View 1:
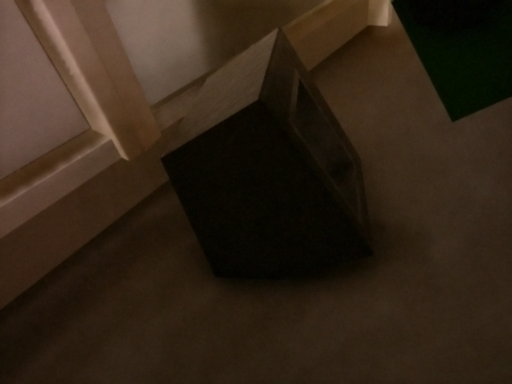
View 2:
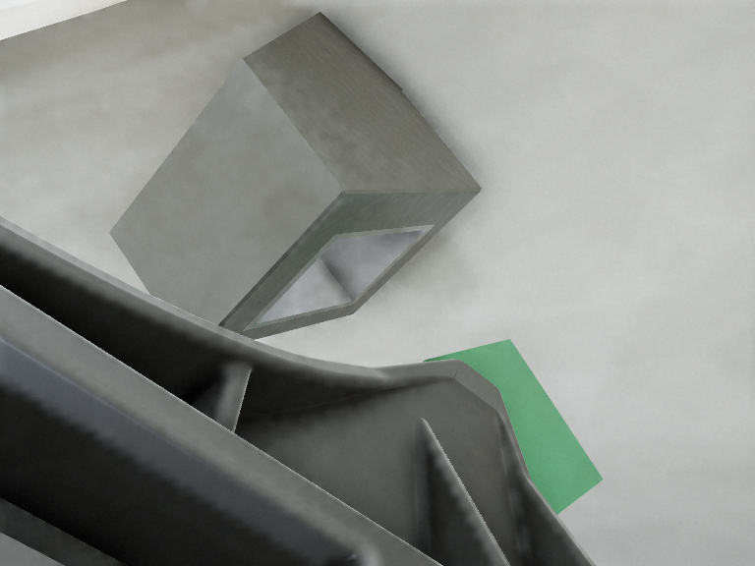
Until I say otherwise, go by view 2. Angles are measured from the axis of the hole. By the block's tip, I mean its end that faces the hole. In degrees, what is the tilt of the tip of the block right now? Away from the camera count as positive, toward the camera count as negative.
+2.4°

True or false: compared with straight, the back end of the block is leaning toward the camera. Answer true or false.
true

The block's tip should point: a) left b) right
a

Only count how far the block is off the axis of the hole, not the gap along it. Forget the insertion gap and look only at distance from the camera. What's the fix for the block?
Move it away from the camera.
